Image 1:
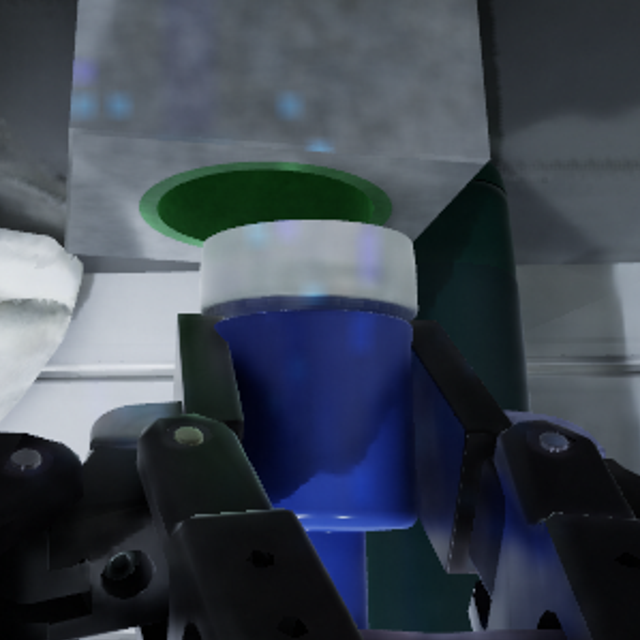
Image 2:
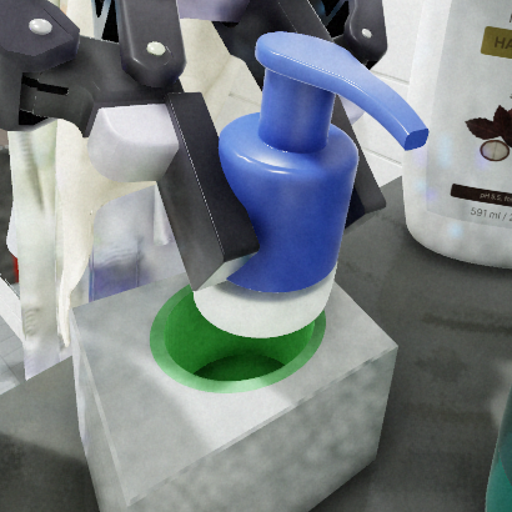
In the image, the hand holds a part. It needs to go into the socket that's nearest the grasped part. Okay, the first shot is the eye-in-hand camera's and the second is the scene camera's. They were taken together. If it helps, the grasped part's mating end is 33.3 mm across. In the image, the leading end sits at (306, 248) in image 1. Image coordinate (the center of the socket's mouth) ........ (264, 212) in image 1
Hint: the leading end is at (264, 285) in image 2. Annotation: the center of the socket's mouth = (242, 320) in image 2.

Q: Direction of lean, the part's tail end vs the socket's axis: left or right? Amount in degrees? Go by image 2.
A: Right, 4°

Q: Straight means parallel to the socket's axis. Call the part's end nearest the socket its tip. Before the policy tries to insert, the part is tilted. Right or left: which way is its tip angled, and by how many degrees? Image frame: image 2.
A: Left, 4 degrees

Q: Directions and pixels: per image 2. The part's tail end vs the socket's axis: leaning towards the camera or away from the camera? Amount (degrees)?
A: Towards, 4°

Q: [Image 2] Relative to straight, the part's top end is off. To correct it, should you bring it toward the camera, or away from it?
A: away

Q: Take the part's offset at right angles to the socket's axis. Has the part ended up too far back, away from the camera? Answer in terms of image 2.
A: Yes
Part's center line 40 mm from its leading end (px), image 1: (311, 511)
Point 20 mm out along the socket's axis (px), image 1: (264, 333)
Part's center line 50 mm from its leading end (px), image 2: (293, 103)
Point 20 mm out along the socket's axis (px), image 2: (247, 251)
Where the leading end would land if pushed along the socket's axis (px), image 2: (262, 305)
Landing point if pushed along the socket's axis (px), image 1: (305, 210)

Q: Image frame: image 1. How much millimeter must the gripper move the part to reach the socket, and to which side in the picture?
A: 6.5 mm to the left

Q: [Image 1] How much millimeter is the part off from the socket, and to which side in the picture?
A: 6.5 mm to the right
